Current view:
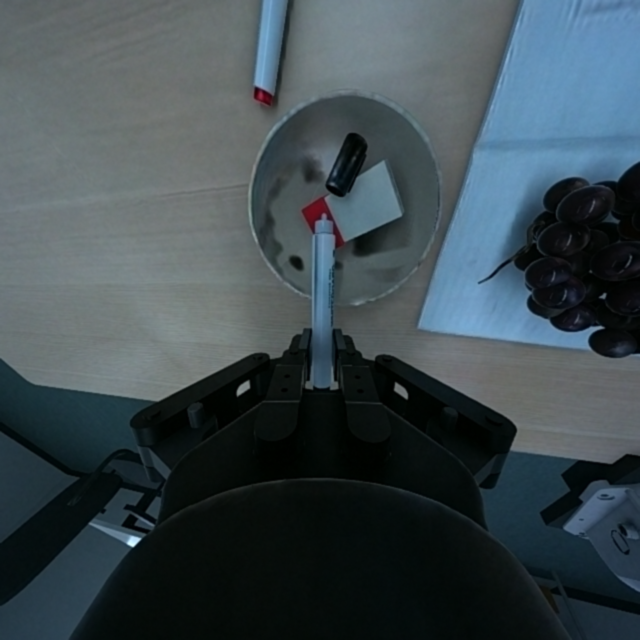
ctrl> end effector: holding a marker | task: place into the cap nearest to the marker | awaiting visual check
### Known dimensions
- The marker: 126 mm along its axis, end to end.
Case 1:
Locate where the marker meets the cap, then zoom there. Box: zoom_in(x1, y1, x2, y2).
zoom_in(240, 140, 370, 270)
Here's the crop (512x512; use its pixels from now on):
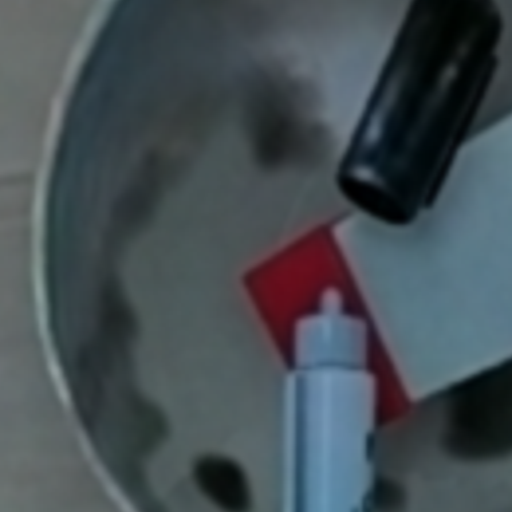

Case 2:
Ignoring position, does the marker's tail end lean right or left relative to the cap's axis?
Right

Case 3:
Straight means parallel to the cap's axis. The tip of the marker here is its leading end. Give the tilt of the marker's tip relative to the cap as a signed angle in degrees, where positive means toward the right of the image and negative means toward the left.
-25°

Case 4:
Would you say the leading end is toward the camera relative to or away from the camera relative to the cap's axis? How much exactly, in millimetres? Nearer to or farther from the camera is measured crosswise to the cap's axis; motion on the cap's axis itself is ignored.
Toward, 5.0 mm

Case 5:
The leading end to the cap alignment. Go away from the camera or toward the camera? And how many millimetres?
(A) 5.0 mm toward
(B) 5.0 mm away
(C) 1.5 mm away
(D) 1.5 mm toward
B
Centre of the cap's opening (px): [373, 202]
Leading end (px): [331, 289]
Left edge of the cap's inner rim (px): [338, 182]
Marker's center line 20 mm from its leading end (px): [330, 418]
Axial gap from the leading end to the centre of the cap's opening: 15.9 mm
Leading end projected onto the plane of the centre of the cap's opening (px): [375, 191]
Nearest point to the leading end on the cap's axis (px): [331, 296]
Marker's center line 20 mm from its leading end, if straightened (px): [279, 405]
